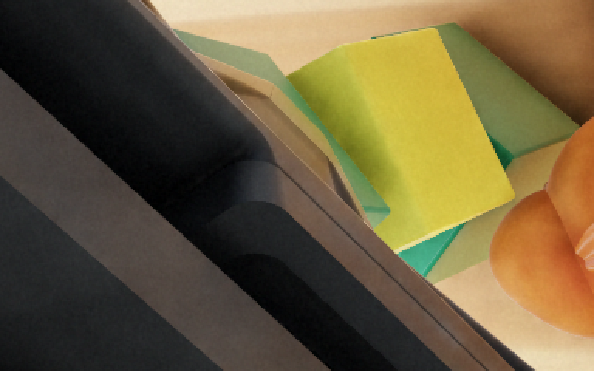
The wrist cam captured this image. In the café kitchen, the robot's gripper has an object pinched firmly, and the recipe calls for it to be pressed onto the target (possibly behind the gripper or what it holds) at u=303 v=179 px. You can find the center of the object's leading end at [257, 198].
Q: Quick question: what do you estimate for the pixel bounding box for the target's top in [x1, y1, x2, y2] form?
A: [185, 42, 431, 310]
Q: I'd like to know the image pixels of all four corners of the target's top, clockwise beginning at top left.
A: [185, 130], [342, 42], [431, 233], [266, 310]
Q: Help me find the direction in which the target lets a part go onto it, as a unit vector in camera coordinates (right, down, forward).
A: [0.56, -0.12, 0.82]
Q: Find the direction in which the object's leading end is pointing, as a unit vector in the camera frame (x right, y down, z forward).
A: [0.48, 0.10, 0.87]
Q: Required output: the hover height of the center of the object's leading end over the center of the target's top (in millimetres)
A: 4.9 mm
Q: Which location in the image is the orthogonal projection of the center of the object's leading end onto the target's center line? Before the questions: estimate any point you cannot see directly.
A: [285, 185]
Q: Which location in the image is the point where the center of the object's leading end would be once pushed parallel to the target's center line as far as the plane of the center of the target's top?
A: [275, 192]
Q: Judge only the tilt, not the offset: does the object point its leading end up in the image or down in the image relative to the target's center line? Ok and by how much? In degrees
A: Down, 10°
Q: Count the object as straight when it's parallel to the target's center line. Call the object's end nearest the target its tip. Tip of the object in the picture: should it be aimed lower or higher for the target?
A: higher
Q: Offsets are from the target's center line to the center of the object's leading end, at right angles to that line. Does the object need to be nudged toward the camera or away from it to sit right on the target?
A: Toward it
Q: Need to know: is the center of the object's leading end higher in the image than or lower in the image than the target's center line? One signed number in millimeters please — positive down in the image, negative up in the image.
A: 0.6
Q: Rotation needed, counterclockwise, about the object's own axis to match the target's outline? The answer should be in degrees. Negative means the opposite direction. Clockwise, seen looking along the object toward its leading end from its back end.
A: -18
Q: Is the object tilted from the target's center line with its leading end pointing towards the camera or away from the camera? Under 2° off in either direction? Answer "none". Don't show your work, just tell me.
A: Away
